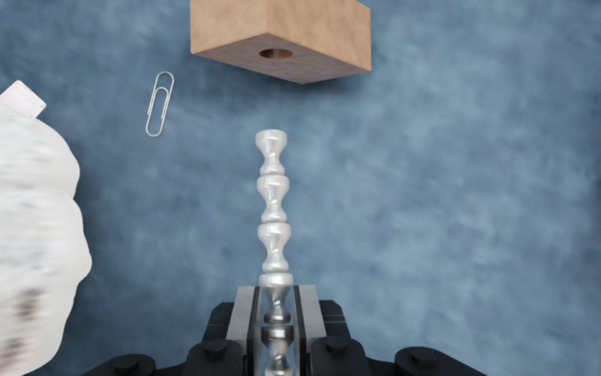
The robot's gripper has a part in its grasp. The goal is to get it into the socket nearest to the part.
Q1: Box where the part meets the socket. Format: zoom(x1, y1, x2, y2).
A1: zoom(150, 30, 400, 280)
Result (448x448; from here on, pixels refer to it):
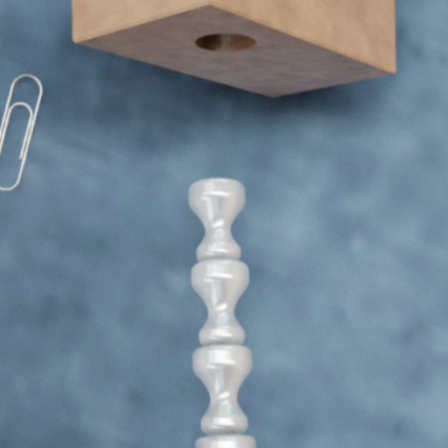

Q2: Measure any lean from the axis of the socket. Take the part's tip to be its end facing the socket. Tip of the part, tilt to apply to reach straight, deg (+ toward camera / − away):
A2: 14°

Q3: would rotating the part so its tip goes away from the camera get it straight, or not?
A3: no

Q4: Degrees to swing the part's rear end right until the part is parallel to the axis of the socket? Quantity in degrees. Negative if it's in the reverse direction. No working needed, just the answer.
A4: -1

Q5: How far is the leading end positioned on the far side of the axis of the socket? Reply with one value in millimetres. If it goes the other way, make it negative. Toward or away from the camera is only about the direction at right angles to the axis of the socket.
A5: 4.5

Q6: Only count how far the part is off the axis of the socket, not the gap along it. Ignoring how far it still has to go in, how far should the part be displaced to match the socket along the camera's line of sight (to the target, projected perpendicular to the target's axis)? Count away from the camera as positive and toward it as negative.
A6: -4.5 mm

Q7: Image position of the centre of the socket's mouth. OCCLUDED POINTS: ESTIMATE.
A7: (225, 42)

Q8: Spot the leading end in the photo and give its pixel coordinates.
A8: (216, 186)

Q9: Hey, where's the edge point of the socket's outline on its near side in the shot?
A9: (225, 33)

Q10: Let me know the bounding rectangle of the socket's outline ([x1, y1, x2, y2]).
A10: [194, 33, 256, 51]

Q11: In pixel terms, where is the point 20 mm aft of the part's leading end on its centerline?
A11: (219, 286)

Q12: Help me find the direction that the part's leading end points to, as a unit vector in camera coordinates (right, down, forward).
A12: [-0.04, -0.97, 0.25]

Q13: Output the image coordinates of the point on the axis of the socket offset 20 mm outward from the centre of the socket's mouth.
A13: (227, 148)

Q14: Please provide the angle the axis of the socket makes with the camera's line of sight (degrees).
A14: 74

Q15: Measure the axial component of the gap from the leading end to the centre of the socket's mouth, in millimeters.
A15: 26.6

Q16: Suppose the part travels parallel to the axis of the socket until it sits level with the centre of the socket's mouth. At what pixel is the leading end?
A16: (214, 49)

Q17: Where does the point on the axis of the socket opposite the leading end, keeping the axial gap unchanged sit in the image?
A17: (227, 182)
